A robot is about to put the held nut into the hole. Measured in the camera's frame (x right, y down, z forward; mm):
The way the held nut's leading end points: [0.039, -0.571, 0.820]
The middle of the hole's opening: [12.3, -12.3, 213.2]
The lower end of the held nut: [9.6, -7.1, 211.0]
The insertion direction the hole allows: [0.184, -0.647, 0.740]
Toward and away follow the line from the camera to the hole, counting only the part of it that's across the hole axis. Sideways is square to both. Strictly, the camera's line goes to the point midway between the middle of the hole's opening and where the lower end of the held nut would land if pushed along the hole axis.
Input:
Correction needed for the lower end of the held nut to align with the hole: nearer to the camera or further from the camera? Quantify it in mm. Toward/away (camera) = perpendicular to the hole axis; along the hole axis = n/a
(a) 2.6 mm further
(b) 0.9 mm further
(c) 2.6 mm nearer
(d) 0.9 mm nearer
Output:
c
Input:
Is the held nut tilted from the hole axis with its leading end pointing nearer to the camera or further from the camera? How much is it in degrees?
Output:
8° further
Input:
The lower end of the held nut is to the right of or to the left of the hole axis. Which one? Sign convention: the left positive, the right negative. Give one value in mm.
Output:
1.4
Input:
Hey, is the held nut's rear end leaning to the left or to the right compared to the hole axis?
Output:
Right
